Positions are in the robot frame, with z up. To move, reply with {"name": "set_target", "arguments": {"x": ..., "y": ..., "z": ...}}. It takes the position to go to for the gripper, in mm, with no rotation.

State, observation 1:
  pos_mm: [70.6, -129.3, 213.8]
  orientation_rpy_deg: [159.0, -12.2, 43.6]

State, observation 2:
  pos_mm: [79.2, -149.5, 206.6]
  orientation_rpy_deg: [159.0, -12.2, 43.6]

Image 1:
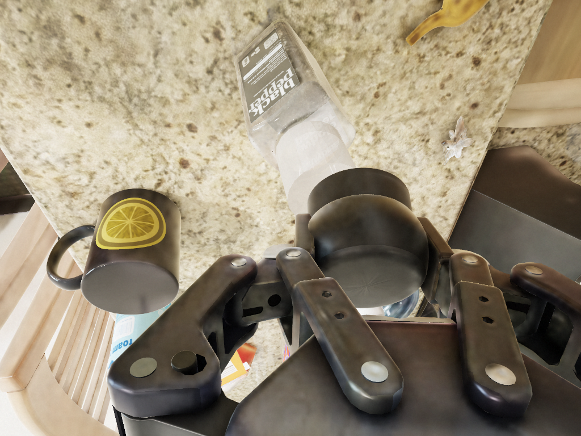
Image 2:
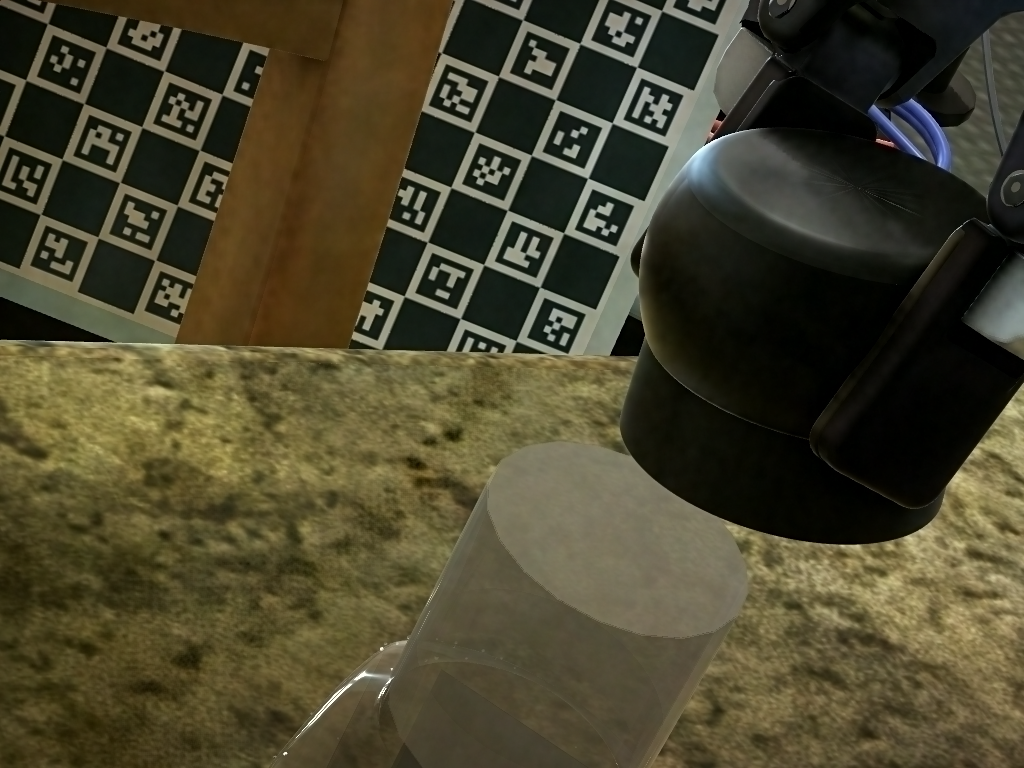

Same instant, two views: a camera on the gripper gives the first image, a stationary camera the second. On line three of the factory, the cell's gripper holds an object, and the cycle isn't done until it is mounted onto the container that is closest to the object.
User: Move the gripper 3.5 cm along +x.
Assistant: {"name": "set_target", "arguments": {"x": 114.2, "y": -149.5, "z": 206.6}}

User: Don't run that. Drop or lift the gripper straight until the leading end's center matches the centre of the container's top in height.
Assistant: {"name": "set_target", "arguments": {"x": 79.2, "y": -149.5, "z": 182.9}}
